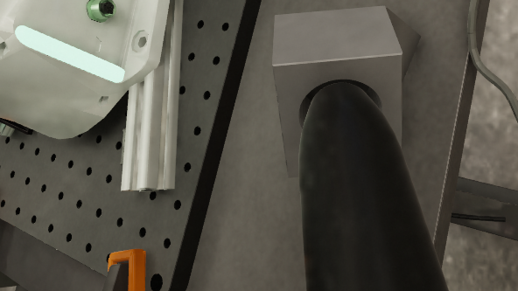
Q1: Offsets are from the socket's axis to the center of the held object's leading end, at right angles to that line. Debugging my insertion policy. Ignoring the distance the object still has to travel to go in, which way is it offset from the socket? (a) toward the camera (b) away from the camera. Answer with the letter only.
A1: a

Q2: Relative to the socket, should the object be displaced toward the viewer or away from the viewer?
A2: Away from the viewer

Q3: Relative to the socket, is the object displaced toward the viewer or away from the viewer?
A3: Toward the viewer

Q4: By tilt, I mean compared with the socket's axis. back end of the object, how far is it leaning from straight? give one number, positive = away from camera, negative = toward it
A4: +2°

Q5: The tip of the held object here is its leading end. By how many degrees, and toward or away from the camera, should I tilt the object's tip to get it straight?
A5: 2 degrees, away from the camera.

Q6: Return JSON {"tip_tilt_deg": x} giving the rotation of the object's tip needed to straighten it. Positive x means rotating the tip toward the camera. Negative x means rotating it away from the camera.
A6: {"tip_tilt_deg": -2}
